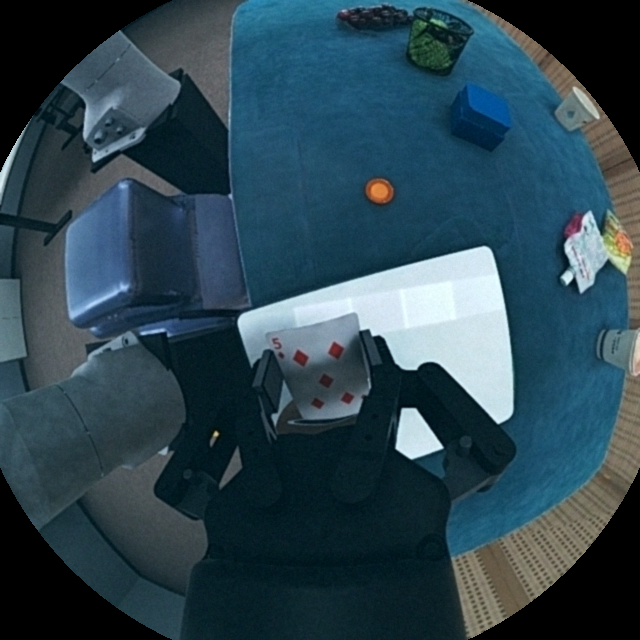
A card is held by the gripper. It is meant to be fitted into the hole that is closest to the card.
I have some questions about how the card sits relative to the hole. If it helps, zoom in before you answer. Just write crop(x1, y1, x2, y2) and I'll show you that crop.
crop(240, 290, 410, 460)
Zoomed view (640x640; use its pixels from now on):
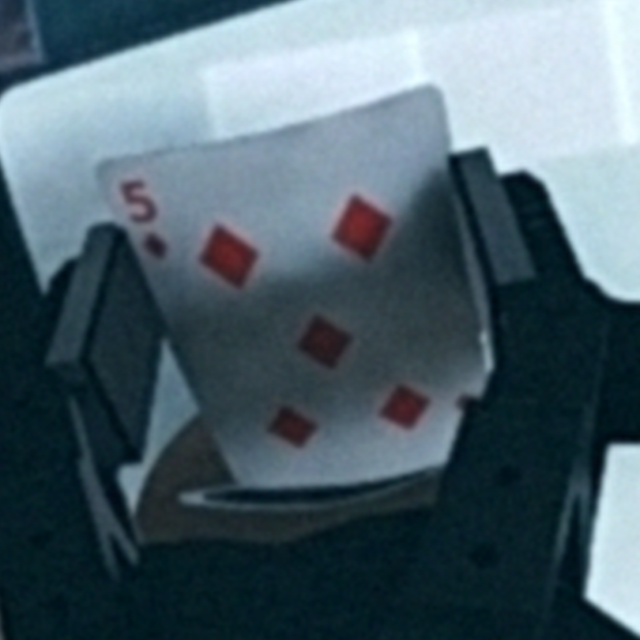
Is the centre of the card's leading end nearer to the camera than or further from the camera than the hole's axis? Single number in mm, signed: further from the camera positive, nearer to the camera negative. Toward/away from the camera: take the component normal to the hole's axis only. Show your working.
Leading end at (367,476), hole at (330,489)
Gap along the axis ≈ 7.6 mm
Pushed straight in, it lands at (374,497)
Its miss has a component of 21.2 px nearer to the camera
Scale that way ≈ 3.43 px/mm
Offset = 21.2 / 3.43 = 6.2 mm
=> -6.2
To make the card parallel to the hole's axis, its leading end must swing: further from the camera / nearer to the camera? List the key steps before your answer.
Leading end at (367,476)
50 mm back along its center line: (316,306)
If it were straight, that would be at (314,295)
The difference has a component of 11.5 px nearer to the camera
At about 3.47 px/mm, that's 11.5 / 3.47 = 3.3 mm
Its back end leans asin(3.3 / 50) = 4° that way, so its leading end points further from the camera
=> Nearer
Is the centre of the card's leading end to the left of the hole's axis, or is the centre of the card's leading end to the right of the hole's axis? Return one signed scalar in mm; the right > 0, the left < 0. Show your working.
Leading end at (367,476), hole at (330,489)
Gap along the axis ≈ 7.6 mm
Pushed straight in, it lands at (374,497)
Its miss has a component of 38.4 px to the right
Scale that way ≈ 4.64 px/mm
Offset = 38.4 / 4.64 = 8.3 mm
=> 8.3
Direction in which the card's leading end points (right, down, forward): [0.22, 0.84, 0.49]
